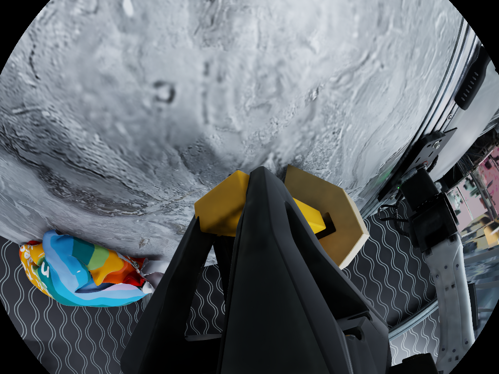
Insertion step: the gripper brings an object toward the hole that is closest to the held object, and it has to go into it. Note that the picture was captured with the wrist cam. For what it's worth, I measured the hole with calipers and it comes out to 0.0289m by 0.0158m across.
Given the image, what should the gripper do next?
Move the object 1 mm down in the image and 6 mm toward the camera. Then guide it straight in.

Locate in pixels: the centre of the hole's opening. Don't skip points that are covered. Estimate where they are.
[315, 229]

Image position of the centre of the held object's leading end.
[306, 227]

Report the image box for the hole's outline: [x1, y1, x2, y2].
[295, 211, 336, 246]

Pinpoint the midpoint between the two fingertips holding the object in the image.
[237, 198]

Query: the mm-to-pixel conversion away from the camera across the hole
1.2

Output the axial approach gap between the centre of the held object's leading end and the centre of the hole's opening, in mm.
2 mm

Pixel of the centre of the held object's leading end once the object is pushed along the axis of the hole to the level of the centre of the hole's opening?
[307, 227]

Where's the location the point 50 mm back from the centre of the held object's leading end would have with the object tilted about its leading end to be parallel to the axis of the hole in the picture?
[269, 220]
